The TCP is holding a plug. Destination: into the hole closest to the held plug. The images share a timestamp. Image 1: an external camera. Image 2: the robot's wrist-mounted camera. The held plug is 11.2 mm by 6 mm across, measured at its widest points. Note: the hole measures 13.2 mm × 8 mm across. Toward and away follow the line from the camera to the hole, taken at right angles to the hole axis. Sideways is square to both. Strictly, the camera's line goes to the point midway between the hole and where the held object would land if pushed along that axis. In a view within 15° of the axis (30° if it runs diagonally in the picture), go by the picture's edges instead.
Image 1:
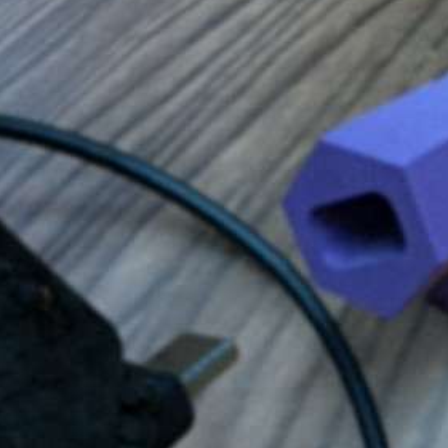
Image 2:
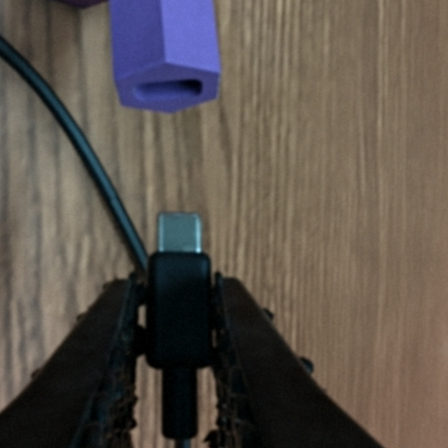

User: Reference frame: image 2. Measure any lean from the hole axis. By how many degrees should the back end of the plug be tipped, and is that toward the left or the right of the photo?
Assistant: 4.3°, toward the right.
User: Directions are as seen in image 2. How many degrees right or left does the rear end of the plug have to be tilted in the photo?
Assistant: 4.3° right.
